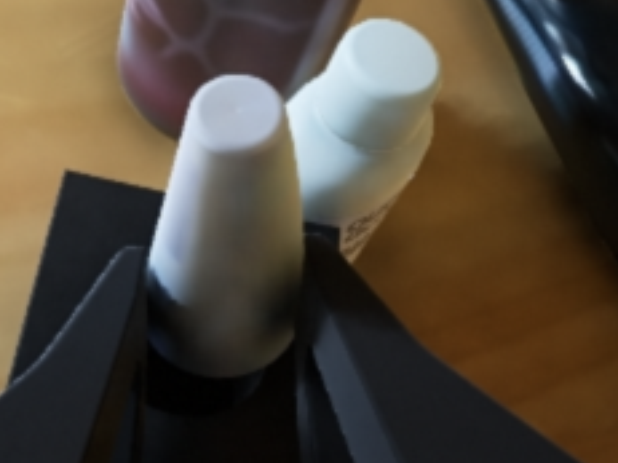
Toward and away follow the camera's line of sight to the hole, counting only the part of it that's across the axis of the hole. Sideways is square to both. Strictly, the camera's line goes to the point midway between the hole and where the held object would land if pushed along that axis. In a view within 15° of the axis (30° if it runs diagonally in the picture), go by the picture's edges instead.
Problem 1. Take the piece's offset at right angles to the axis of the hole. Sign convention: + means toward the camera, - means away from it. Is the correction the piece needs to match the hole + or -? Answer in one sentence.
The correction is +.
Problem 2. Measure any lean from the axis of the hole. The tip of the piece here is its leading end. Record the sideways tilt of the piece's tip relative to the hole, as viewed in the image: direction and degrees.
Right, 6.6°
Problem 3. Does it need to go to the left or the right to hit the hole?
left
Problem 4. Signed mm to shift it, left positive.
1.8 mm
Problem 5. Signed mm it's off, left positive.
-1.8 mm
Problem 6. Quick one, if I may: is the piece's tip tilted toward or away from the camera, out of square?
Away
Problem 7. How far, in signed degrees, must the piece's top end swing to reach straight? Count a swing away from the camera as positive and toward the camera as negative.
+9.7°
